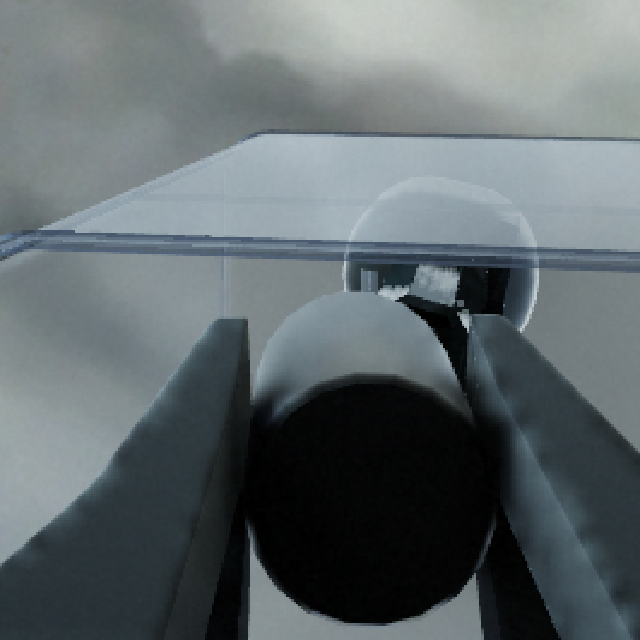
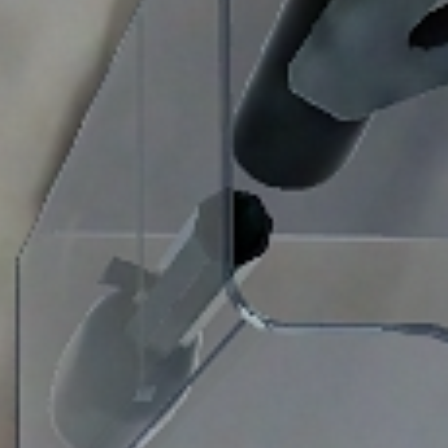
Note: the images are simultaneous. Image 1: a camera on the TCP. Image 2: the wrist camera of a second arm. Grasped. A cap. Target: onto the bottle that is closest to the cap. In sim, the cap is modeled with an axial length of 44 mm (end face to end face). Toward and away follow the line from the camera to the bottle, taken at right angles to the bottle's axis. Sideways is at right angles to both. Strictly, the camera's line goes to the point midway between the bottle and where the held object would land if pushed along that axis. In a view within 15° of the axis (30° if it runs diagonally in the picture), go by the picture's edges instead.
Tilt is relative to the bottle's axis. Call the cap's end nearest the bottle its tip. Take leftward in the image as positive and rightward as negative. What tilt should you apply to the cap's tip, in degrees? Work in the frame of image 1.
-9°

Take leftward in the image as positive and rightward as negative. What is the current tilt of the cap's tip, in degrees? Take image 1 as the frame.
9°

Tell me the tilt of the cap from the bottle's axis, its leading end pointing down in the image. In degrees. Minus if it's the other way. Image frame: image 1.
+5

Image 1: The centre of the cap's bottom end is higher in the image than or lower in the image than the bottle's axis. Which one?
Higher

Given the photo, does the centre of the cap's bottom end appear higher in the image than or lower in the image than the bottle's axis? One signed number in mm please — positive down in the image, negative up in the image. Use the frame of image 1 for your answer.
-4.6
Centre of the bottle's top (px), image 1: (415, 354)
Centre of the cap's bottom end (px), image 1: (353, 387)
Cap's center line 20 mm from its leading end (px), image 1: (360, 429)
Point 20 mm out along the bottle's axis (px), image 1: (401, 398)
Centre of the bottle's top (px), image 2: (233, 227)
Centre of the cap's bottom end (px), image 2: (291, 137)
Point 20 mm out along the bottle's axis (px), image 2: (283, 161)
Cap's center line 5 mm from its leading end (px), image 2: (303, 112)
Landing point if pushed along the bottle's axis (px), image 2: (210, 246)
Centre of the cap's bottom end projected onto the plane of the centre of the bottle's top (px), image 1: (385, 318)
